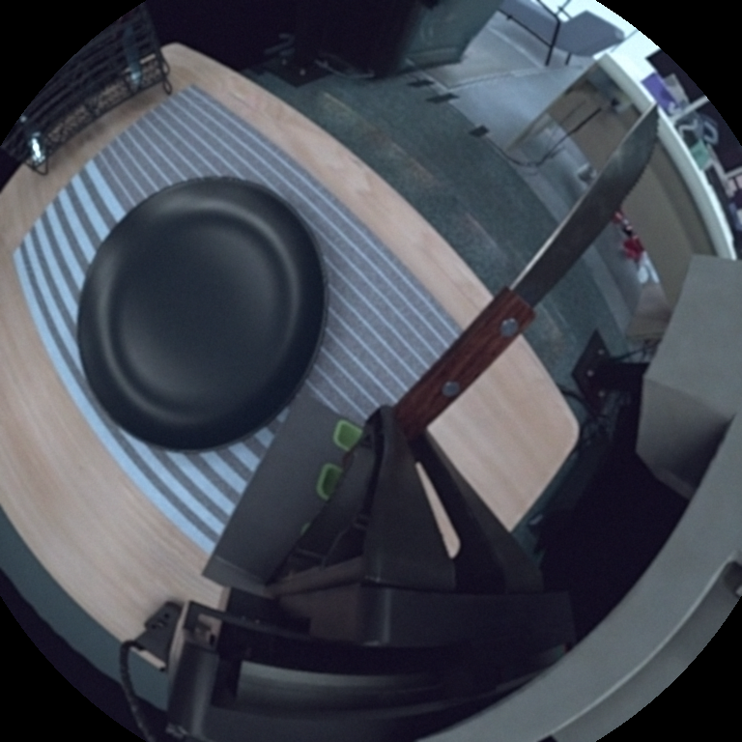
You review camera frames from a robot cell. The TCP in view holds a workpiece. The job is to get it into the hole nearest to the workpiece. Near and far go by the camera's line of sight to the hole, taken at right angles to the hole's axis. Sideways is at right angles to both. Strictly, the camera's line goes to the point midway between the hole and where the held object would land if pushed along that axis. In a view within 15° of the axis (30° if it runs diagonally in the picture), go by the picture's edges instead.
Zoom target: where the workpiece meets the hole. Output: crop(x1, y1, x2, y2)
crop(310, 380, 460, 530)
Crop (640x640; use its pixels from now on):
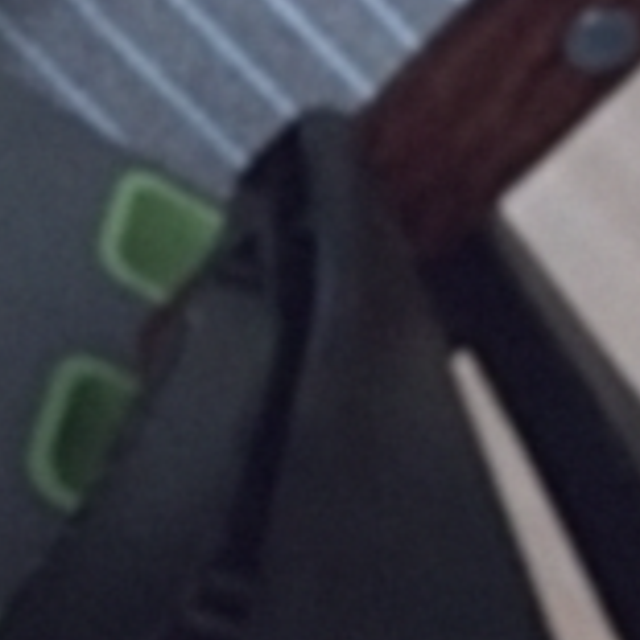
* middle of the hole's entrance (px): (143, 461)
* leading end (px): (188, 381)
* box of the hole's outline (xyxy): [40, 361, 234, 563]
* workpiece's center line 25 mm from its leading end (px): (321, 259)
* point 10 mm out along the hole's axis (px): (191, 415)
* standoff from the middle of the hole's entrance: 7 mm
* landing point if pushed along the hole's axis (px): (158, 411)
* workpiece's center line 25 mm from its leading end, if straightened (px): (322, 245)

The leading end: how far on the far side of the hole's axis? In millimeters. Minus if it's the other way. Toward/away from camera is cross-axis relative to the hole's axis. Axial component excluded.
7

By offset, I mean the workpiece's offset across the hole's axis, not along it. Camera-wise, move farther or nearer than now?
Nearer

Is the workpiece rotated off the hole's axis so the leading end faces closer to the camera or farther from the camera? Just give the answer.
farther

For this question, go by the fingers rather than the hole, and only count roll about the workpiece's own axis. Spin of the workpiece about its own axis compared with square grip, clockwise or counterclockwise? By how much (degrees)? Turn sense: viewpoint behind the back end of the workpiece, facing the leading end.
5° counterclockwise

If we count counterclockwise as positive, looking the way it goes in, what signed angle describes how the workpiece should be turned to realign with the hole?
-13°

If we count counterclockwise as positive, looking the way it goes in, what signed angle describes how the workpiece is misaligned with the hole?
13°
